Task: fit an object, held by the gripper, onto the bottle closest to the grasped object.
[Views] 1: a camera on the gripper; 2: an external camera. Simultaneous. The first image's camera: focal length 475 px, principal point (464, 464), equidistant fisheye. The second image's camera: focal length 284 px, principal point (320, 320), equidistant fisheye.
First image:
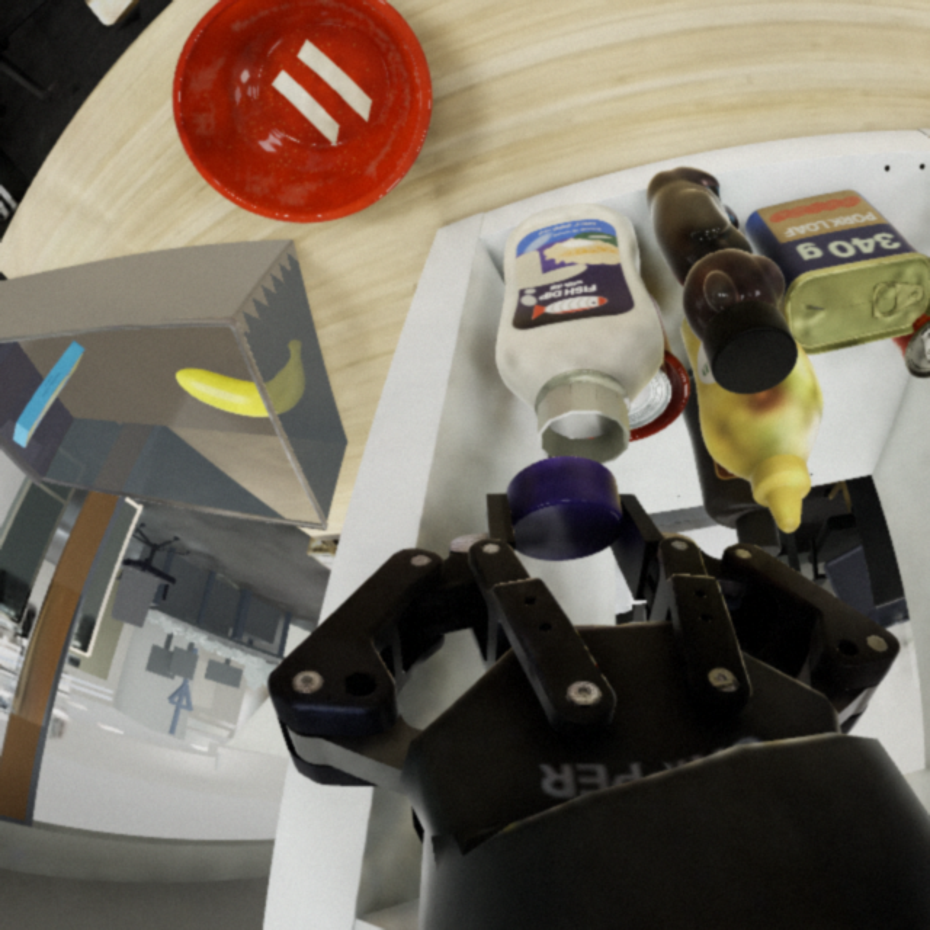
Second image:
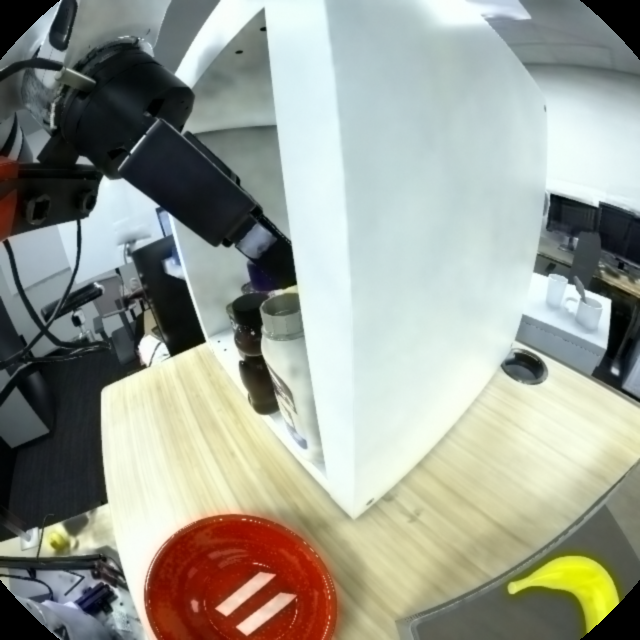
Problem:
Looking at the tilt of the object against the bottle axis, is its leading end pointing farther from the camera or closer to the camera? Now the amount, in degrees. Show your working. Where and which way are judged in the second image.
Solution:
If it were straight, the object would be seen about 68° from end-on
It's seen about 73° from end-on
Its back end leans 73 - 68 = 5° farther from the camera, so its leading end points closer to the camera
Answer: closer, 5°

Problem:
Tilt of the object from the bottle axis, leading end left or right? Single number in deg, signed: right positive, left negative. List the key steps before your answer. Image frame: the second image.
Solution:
Leading end at (283, 279)
10 mm back along its center line: (279, 264)
If it were straight, that would be at (281, 265)
The difference has a component of 1.3 px left
At about 1.56 px/mm, that's 1.3 / 1.56 = 0.8 mm
Its back end leans asin(0.8 / 10) = 5° that way, so its leading end points right
Answer: 5

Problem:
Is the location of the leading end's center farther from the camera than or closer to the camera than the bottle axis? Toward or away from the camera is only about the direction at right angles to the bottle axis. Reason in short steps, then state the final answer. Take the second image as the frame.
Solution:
The second image: leading end at (283, 279), bottle at (284, 304)
The first image: leading end at (560, 492), bottle at (583, 441)
Let g be the gap along the axis, d the offset away from the second image's camera, and s the offset to the right in the second image
s ≈ 1.9 mm
In the second image it looks 16.1 mm out along the axis: 0.89 g + 0.45 d = 16.1
In the first image it looks -8.8 mm across the axis (right is positive): 0.97 d - 0.25 s = -8.8
Solving: g = 22.4 mm, d = -8.6 mm
Answer: closer

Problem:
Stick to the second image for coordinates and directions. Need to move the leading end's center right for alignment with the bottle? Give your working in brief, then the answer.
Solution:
Leading end at (283, 279), bottle at (284, 304)
Gap along the axis ≈ 22.5 mm
Pushed straight on, it lands at (288, 309)
Its miss has a component of 2.6 px right
Scale that way ≈ 1.42 px/mm
Offset = 2.6 / 1.42 = 1.8 mm
Answer: no

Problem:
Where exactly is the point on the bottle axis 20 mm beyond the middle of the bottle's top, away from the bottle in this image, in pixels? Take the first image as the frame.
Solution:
(585, 485)

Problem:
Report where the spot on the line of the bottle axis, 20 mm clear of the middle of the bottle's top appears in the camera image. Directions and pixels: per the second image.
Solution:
(280, 278)

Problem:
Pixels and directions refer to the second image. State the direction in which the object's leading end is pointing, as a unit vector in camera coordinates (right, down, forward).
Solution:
[0.18, 0.88, 0.44]

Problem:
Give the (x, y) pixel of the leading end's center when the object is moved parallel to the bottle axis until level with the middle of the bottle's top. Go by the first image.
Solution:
(560, 441)

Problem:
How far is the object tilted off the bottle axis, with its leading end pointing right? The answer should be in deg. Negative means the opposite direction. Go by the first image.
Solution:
-6

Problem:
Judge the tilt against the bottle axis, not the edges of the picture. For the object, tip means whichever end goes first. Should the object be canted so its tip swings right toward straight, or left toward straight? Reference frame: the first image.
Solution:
Right
